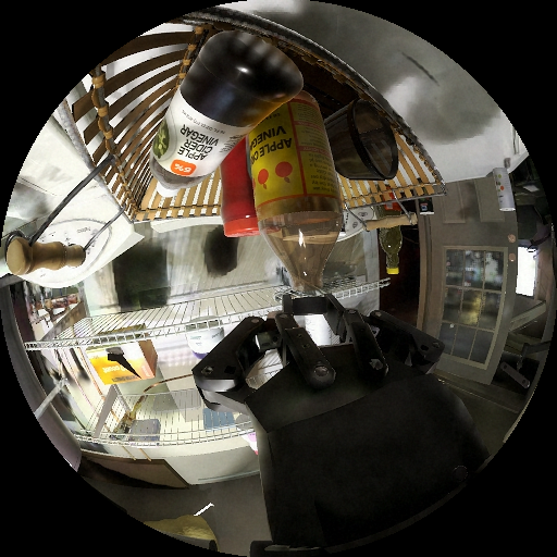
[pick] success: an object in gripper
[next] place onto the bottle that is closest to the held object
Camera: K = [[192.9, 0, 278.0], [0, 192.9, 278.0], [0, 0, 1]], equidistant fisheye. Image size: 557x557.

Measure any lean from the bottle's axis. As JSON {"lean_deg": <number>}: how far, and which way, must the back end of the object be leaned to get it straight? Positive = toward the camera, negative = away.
{"lean_deg": -20}
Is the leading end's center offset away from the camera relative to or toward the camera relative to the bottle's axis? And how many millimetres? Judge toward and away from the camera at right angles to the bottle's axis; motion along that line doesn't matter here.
Unclear from this view: somewhere between 14.0 mm toward and 4.0 mm away. A closer look or another angle would help.
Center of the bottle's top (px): [307, 287]
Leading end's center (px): [308, 298]
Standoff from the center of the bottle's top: 8.4 mm
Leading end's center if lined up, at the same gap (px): [308, 297]
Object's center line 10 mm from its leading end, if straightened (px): [309, 309]
